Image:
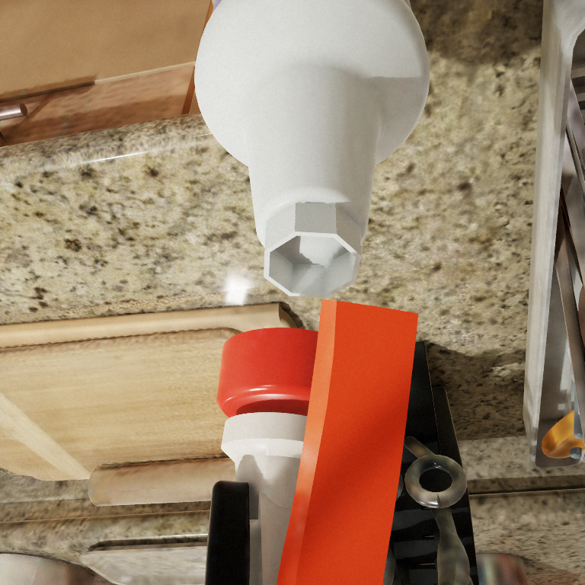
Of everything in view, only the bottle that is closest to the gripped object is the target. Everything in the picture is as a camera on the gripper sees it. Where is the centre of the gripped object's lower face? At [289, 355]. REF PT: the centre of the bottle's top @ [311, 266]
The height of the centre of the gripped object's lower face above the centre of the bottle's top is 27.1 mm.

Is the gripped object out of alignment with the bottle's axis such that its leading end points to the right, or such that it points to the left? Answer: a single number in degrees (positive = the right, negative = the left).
2
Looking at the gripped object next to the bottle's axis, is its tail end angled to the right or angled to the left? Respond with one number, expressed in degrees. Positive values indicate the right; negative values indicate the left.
-2
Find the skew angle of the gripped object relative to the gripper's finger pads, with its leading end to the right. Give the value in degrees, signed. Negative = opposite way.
1
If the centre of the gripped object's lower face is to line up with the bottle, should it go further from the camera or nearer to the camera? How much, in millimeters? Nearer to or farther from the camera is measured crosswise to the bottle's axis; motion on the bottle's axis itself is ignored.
nearer, 3 mm
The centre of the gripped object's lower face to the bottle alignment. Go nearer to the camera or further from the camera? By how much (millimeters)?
nearer, 3 mm
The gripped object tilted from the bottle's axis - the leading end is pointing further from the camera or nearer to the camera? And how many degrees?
nearer, 12°
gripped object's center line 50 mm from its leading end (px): [275, 580]
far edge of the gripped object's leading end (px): [290, 378]
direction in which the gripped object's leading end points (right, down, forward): [0.05, -0.88, 0.47]
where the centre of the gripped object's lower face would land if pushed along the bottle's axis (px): [291, 273]
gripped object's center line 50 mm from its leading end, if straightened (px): [283, 571]
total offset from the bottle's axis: 6 mm
